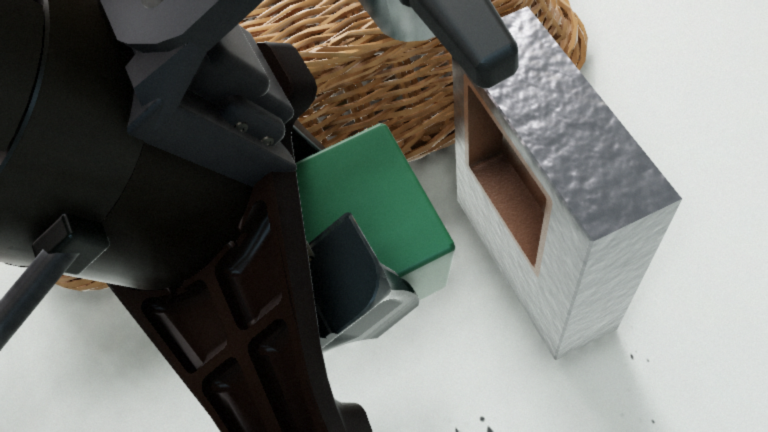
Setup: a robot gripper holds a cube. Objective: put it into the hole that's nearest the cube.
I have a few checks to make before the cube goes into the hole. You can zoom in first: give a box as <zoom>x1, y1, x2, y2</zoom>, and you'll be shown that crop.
<zoom>280, 0, 710, 430</zoom>
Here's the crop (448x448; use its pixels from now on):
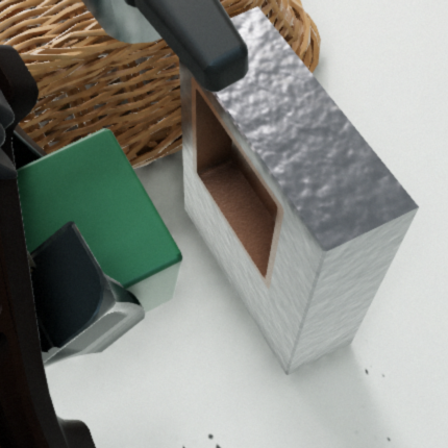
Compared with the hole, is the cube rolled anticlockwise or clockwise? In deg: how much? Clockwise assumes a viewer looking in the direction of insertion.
11° clockwise
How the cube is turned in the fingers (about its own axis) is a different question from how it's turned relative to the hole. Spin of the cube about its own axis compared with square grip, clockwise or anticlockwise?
Clockwise
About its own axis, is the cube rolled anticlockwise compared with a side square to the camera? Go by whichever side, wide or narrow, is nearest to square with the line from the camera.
Yes
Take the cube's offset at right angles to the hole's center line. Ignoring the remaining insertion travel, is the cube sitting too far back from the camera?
No.
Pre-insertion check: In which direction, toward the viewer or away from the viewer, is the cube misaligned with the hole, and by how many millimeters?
Toward the viewer, 3.9 mm
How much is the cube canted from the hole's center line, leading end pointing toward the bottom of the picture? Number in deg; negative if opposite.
-1
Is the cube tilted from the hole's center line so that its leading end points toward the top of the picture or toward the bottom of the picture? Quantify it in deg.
1° up
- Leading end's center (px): (144, 216)
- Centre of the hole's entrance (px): (231, 187)
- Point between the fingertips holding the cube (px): (80, 254)
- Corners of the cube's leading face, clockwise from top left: (108, 123), (185, 257), (175, 298), (112, 184)
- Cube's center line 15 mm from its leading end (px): (104, 236)
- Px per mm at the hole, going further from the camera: 0.8
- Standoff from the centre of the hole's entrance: 32.7 mm
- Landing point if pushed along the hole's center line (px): (230, 176)
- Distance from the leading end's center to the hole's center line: 5.2 mm
